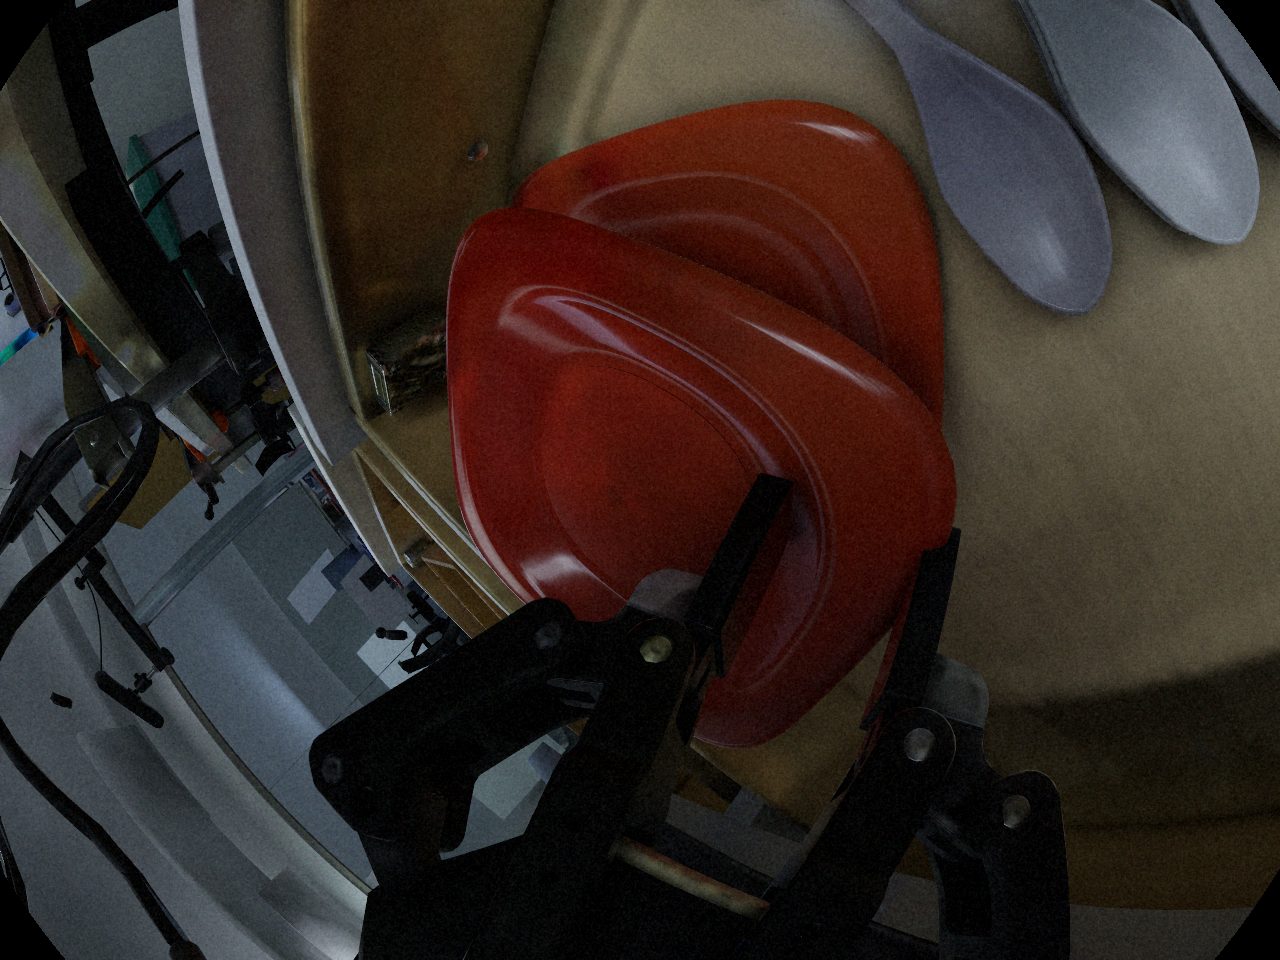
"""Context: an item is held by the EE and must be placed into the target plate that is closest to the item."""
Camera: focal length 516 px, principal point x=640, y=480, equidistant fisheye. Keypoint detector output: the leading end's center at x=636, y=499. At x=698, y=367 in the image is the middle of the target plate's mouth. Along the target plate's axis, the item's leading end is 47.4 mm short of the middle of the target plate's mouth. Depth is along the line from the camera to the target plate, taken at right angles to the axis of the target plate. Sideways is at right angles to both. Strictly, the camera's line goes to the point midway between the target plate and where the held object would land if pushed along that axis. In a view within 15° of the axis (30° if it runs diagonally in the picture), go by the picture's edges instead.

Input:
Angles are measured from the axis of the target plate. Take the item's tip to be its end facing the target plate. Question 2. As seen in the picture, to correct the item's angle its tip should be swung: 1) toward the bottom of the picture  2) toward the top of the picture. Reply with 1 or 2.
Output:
2

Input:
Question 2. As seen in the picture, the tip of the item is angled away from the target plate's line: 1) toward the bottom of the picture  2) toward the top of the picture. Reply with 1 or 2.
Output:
1

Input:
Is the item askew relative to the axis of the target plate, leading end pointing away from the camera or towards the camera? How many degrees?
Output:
11° away

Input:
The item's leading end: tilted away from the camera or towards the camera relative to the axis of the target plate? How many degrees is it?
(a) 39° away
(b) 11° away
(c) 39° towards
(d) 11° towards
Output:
b

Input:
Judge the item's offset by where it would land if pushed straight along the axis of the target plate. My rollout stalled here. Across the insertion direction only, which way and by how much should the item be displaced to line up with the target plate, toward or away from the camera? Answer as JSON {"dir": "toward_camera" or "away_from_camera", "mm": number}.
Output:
{"dir": "toward_camera", "mm": 7}

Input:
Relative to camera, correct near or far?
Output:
Near

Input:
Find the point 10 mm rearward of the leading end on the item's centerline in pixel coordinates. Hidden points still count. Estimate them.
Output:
x=614, y=516

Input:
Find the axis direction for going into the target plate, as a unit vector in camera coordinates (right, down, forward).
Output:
[0.61, -0.62, 0.49]

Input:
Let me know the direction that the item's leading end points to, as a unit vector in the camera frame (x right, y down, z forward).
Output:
[0.62, -0.44, 0.65]

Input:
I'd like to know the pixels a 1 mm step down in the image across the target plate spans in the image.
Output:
3.0

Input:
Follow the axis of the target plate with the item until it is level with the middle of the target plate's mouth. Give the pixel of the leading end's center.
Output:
x=720, y=410

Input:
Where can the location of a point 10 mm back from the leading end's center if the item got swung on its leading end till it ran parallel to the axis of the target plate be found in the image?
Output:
x=615, y=522
